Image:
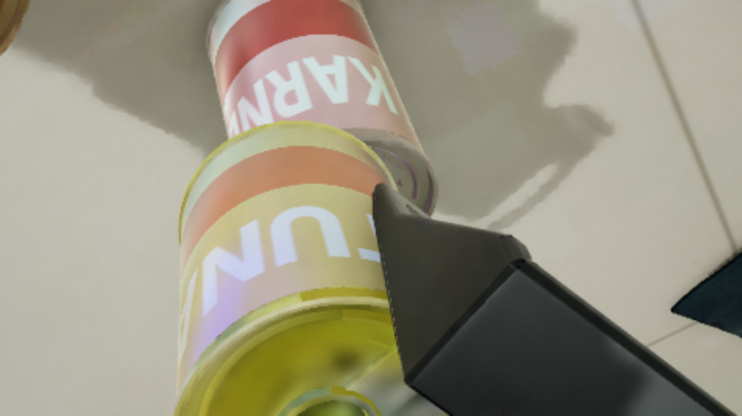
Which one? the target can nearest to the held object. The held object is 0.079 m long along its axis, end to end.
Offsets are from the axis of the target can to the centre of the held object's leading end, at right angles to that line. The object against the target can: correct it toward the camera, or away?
away
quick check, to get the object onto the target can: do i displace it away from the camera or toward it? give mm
away from the camera, 20.8 mm
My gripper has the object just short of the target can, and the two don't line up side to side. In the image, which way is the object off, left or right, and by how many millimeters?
Left, 13.7 mm
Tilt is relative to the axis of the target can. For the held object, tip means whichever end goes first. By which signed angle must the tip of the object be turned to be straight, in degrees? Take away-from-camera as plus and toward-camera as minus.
-21°
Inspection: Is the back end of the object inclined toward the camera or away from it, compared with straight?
The back end is inclined 21° toward the camera.
